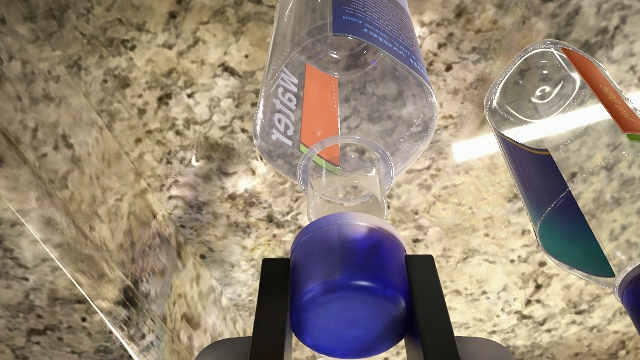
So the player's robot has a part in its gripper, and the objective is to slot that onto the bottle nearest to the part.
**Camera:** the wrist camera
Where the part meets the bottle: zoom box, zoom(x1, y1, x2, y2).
zoom(200, 60, 500, 360)
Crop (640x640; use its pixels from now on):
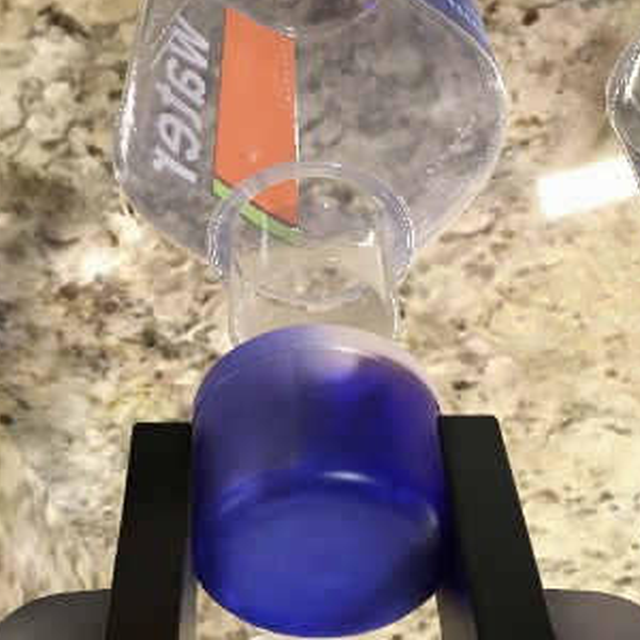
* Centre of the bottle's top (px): [314, 325]
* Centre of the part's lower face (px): [315, 416]
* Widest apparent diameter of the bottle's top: 174 px
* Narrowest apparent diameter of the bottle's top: 132 px
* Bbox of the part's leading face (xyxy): [191, 322, 439, 500]
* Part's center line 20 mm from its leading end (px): [322, 544]
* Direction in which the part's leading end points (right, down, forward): [0.00, -0.60, 0.80]

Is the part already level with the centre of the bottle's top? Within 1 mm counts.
No
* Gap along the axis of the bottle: 27 mm
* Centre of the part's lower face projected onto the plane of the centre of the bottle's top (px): [311, 281]
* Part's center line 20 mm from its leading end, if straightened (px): [320, 543]

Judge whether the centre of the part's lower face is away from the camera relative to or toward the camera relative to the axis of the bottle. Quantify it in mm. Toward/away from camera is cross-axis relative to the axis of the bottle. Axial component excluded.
Toward, 8 mm

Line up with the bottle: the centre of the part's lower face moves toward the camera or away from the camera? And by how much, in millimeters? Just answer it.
Away, 8 mm
